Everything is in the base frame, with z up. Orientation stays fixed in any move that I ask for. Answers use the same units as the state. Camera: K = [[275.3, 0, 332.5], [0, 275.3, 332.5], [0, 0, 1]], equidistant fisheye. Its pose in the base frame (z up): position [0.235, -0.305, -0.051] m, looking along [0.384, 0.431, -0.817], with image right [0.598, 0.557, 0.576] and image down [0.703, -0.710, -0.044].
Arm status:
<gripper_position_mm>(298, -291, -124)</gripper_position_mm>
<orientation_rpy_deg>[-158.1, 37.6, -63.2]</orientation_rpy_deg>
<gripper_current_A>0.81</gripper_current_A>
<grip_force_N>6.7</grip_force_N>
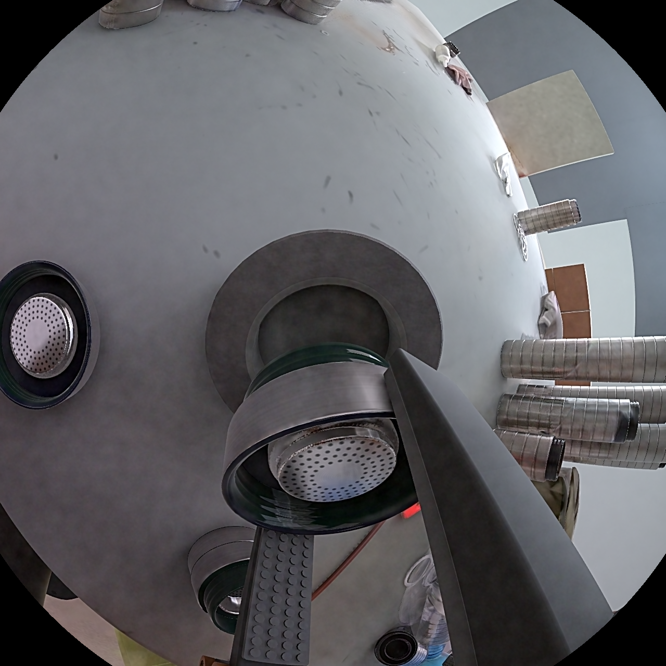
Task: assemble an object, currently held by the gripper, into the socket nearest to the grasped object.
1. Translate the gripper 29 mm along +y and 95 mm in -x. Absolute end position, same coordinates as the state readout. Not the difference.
(203, -262, -124)
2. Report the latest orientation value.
[-158.1, 37.6, -63.2]
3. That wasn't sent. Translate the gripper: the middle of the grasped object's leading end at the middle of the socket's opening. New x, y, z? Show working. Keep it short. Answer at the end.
Now at (298, -291, -124)
Move by (-8, 17, -6)
x: 298 - 8 = 290
y: -291 + 17 = -274
z: -124 - 6 = -130
So: (290, -274, -130)
